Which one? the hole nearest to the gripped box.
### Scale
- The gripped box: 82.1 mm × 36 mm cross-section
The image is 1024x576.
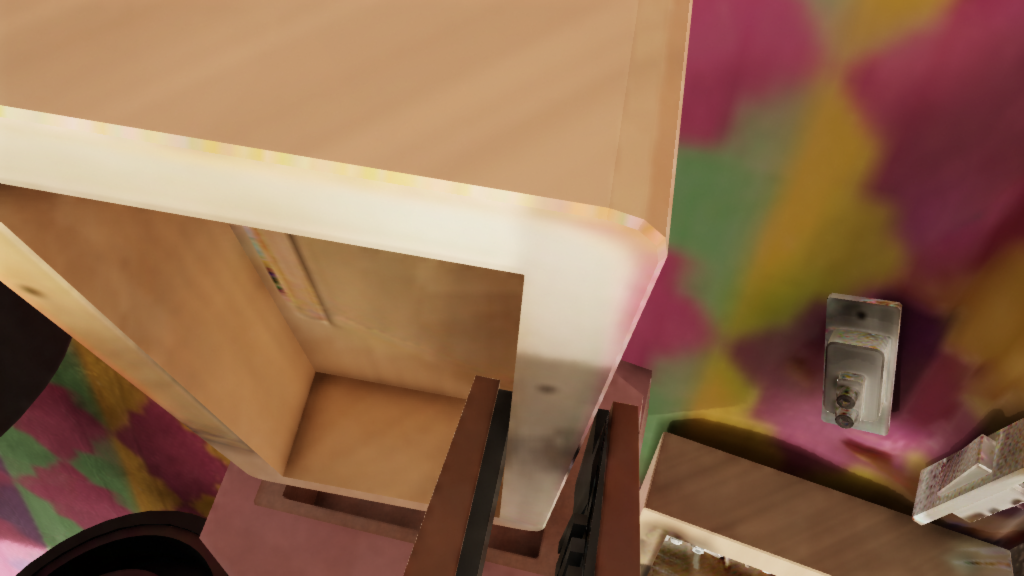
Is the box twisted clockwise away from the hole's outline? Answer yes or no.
No
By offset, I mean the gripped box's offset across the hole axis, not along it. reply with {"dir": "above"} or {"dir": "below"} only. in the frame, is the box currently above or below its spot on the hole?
{"dir": "below"}
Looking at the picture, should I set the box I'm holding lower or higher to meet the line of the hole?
higher
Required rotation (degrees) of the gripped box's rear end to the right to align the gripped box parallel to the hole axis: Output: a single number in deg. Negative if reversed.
-9
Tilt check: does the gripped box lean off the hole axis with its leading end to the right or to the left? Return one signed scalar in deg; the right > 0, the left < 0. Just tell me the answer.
-9
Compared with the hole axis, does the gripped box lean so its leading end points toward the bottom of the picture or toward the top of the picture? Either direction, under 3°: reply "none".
none
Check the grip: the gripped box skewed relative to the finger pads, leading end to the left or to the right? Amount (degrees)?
0°
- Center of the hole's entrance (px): [422, 465]
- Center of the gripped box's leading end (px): [410, 442]
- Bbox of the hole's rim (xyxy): [281, 384, 565, 559]
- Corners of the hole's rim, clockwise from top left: [323, 384], [565, 432], [537, 559], [281, 497]
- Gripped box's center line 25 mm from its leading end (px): [402, 417]
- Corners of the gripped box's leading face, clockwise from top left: [298, 360], [554, 407], [534, 532], [259, 479]
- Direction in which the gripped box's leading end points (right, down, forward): [-0.03, 0.44, 0.90]
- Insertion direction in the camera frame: [0.12, 0.47, 0.88]
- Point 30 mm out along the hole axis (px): [400, 438]
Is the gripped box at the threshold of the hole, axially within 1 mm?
No
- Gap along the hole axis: 33 mm
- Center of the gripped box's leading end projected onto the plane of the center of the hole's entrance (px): [434, 471]
